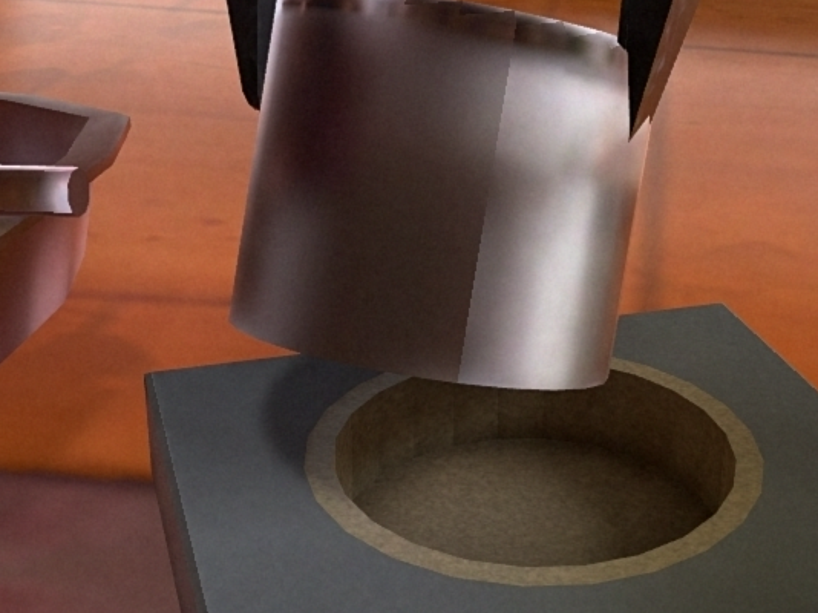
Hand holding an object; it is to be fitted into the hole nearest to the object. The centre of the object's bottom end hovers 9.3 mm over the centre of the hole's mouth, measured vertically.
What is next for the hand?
Swing the object's tail end 8° left and 18° towards the camera, pivoting on its leading end. Move the object 16 mm right and 12 mm towards the camera. Then push it straight in.

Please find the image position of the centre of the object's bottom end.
[421, 345]

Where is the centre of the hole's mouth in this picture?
[536, 449]

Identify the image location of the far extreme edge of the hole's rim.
[532, 358]

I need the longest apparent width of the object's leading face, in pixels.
384 px

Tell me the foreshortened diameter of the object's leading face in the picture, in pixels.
56 px

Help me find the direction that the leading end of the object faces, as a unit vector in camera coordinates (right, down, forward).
[-0.18, 0.98, 0.07]

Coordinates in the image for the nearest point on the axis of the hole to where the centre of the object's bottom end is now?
[539, 389]

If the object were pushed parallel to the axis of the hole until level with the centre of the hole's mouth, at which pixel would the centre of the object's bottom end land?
[421, 404]

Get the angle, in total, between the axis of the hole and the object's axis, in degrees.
20°
